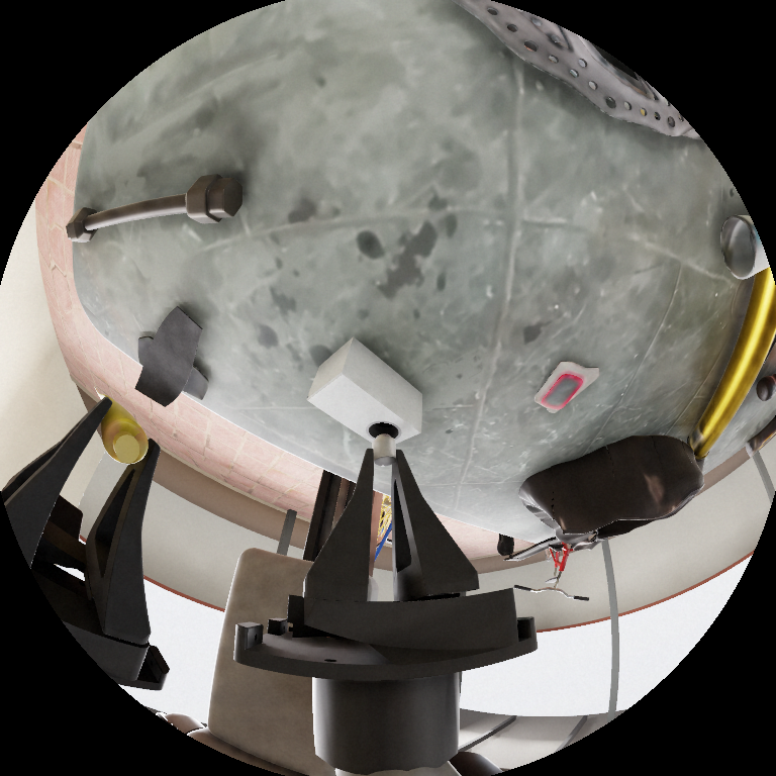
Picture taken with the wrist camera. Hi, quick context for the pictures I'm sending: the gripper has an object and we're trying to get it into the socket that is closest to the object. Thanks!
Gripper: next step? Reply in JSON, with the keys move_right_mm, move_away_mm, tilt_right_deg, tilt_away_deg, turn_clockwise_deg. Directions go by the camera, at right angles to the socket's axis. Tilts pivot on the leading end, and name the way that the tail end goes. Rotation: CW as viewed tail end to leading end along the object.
{"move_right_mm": -0.2, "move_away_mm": 0.4, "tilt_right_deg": -11, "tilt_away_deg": -1, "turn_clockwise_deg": 0}
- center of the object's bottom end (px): (383, 437)
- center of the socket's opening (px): (383, 431)
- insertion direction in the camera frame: [0.10, -0.71, 0.69]
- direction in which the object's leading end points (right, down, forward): [-0.10, -0.74, 0.67]
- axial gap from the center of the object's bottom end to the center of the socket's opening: 3.9 mm
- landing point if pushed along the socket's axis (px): (384, 431)
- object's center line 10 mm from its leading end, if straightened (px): (381, 453)
